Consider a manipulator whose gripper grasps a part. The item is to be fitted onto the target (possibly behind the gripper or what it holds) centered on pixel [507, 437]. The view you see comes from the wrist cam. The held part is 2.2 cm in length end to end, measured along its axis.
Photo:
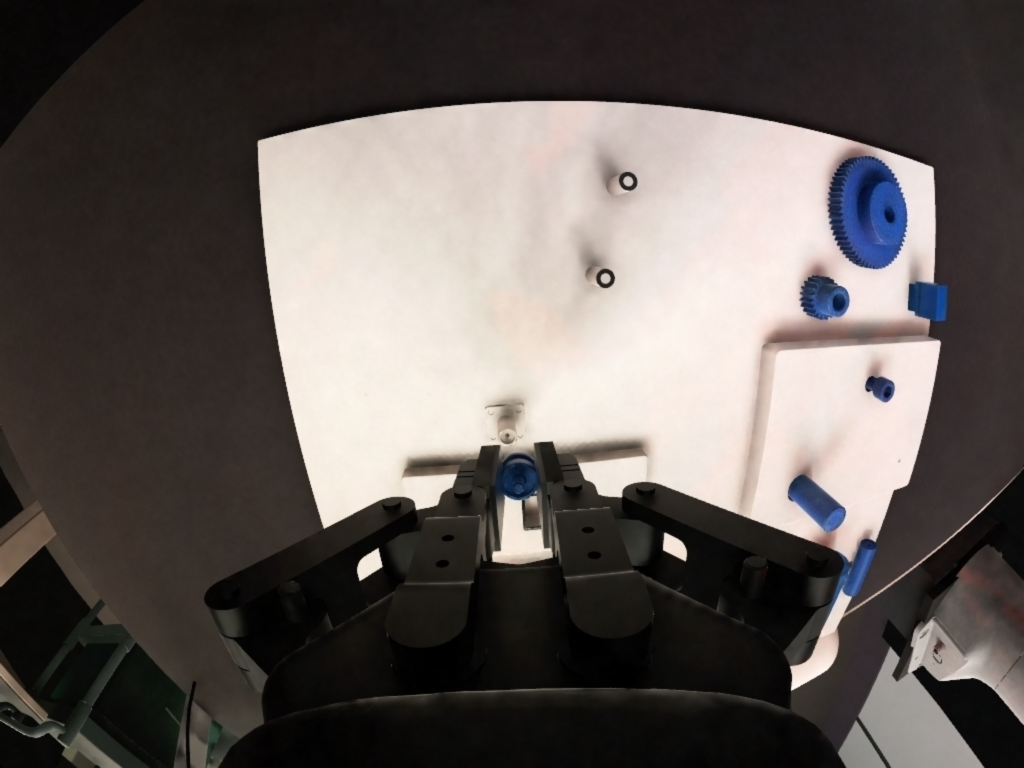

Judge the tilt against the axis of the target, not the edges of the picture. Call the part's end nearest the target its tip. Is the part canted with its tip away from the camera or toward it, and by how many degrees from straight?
Tip away from the camera, 14°

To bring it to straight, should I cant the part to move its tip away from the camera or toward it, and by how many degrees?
Tip toward the camera, 14°

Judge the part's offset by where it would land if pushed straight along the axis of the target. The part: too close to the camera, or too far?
Too far

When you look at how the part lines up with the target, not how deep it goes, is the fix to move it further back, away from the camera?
No

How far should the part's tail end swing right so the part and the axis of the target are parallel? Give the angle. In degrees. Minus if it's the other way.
3

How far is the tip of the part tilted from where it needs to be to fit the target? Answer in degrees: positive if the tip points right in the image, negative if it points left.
+3°

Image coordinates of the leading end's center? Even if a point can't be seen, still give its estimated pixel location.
(519,469)

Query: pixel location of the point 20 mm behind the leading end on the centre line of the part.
(519,486)

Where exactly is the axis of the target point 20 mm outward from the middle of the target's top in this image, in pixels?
(510,459)

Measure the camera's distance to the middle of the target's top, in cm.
18.8 cm

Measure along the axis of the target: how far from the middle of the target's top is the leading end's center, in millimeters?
24.5 mm

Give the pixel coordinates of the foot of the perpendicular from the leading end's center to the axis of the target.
(511,465)

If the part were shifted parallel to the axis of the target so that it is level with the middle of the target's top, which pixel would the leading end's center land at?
(514,442)

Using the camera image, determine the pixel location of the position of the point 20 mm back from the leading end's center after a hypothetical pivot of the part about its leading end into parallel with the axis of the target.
(523,498)
